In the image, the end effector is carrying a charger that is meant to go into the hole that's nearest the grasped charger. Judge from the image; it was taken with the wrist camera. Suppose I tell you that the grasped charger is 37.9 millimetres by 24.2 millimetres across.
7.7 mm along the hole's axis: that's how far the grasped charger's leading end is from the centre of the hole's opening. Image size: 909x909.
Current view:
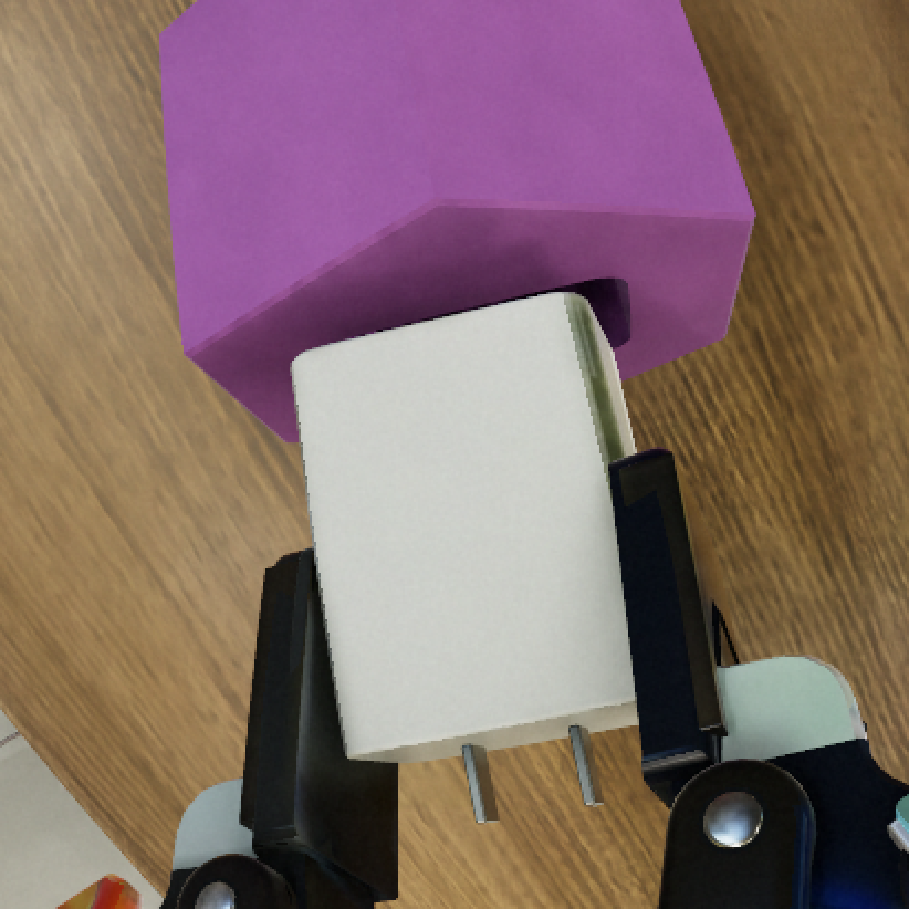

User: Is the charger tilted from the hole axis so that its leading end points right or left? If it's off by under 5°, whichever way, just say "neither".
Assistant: neither
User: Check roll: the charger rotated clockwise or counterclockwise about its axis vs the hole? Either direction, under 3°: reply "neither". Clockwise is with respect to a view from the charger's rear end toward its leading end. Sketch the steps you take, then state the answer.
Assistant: Across its leading end, its midline runs from (318, 393) to (602, 317)
Matched to the hole, that would run from (313, 387) to (603, 325)
So it's rolled about 6° counterclockwise
=> Counterclockwise
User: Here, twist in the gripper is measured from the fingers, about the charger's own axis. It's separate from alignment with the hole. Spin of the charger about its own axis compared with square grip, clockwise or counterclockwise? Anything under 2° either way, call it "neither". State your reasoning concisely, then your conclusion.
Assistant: Across its leading end, its midline runs from (318, 393) to (602, 317)
Square in the fingers, that would run from (325, 399) to (598, 310)
So it's rolled about 6° clockwise
=> Clockwise
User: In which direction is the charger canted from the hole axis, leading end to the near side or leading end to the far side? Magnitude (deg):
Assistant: Far side, 6°
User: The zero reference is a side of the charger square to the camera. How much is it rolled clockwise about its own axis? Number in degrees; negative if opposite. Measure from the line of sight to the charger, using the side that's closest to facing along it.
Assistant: -12
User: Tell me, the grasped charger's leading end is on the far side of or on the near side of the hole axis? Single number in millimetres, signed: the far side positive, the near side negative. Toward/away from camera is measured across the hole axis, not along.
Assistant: -17.8
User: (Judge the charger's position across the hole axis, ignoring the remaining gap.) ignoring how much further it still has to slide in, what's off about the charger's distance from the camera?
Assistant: it's too close
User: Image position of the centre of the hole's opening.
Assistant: (487, 344)
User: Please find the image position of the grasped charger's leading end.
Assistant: (456, 355)
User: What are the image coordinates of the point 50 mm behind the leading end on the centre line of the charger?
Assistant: (525, 752)
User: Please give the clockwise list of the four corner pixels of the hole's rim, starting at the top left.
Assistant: (318, 345), (631, 269), (630, 345), (368, 408)
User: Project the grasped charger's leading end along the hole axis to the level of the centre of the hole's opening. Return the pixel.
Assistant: (445, 301)
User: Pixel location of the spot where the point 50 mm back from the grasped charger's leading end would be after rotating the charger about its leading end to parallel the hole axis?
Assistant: (543, 751)
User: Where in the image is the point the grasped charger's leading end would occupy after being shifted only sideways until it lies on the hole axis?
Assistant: (497, 393)
